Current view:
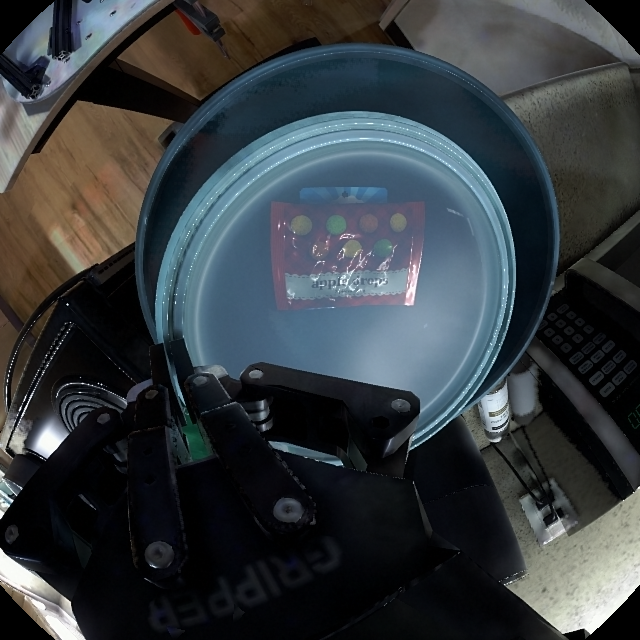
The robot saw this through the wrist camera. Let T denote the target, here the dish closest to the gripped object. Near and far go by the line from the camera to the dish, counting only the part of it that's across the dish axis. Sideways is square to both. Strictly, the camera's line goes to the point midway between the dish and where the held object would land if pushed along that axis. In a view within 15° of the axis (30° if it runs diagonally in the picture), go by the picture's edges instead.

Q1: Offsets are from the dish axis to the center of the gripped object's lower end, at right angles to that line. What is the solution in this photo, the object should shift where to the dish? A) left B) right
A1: B
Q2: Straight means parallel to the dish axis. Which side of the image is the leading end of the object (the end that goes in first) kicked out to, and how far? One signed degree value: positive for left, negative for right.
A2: 12°
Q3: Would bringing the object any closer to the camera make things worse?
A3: No
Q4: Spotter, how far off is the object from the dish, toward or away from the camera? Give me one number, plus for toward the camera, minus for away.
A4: -3.5 mm
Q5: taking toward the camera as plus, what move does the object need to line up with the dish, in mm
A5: +3.5 mm
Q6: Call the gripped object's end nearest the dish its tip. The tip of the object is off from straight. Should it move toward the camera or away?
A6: toward
